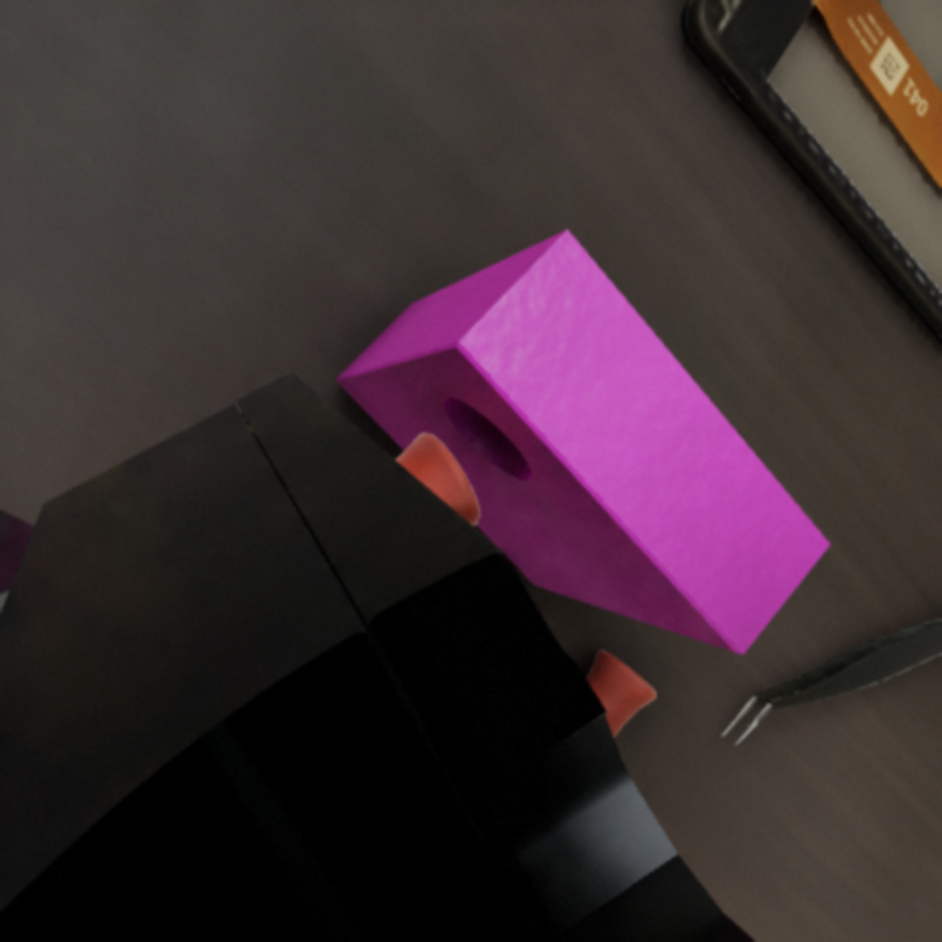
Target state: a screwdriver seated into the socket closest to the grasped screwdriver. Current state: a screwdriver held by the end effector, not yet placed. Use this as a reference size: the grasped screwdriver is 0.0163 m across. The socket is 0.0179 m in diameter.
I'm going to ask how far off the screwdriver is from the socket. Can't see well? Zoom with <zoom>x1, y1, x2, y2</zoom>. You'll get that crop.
<zoom>380, 350, 570, 540</zoom>
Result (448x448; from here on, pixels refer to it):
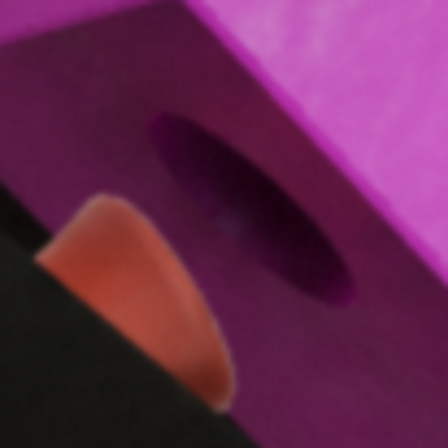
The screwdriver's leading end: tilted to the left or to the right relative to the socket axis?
right
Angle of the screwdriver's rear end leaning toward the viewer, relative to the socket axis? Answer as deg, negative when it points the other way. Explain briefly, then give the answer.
If it were straight, the screwdriver would be seen about 78° from end-on
It's seen about 77° from end-on
Its rear end leans 78 - 77 = 1° toward the viewer, so its leading end points away from the viewer
Answer: 1
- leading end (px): x=170, y=297
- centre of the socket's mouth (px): x=250, y=210
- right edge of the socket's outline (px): x=352, y=305
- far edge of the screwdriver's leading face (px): x=150, y=316
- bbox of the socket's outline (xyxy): [146, 110, 356, 306]
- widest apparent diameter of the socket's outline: 277 px
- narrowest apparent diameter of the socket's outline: 72 px
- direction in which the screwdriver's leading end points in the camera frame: [0.83, -0.50, 0.24]
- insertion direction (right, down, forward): [0.66, -0.71, 0.22]
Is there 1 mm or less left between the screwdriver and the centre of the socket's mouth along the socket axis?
no
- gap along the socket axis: 7.1 mm
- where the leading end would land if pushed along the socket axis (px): x=241, y=221
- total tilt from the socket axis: 16°
